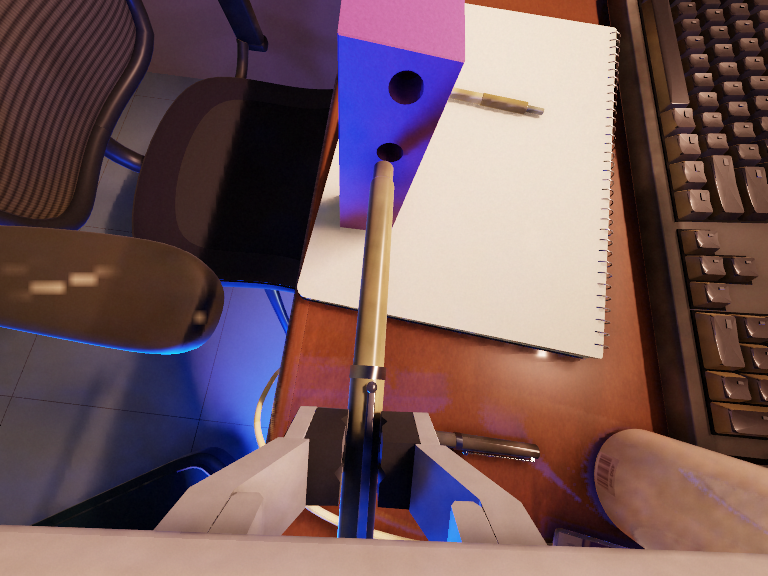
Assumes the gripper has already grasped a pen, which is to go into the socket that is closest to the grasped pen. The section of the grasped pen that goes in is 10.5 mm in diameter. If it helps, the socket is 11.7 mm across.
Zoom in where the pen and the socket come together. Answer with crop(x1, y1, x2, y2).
crop(300, 110, 440, 250)
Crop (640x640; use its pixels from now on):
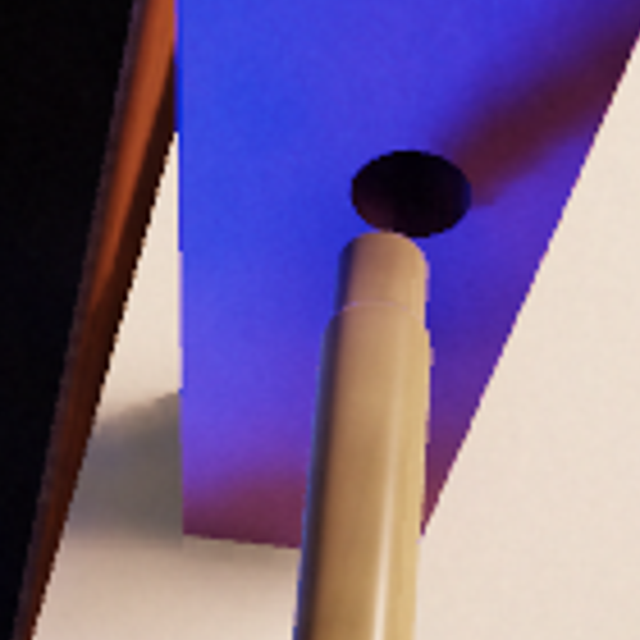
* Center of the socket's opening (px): (410, 196)
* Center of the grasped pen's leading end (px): (382, 263)
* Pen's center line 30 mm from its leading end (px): (362, 525)
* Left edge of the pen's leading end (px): (336, 259)
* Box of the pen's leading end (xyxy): [336, 227, 427, 297]
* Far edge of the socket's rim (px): (407, 238)
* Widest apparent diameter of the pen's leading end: 92 px
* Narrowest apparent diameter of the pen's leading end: 70 px
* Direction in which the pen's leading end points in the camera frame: [0.06, -0.94, 0.34]
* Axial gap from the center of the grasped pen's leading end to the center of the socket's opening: 5 mm
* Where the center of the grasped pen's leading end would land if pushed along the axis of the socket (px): (384, 223)
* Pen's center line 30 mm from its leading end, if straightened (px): (363, 545)
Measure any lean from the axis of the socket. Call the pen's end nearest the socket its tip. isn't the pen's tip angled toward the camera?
no
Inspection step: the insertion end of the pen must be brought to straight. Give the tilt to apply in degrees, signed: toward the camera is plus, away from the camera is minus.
7.0°
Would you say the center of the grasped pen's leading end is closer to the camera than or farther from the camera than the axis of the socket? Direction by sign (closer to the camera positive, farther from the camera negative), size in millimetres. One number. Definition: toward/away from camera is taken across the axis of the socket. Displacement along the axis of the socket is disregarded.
-4
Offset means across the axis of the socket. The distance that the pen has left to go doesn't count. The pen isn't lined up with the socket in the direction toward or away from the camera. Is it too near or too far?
Too far
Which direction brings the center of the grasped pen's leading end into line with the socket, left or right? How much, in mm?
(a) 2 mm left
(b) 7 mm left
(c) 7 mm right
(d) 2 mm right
d
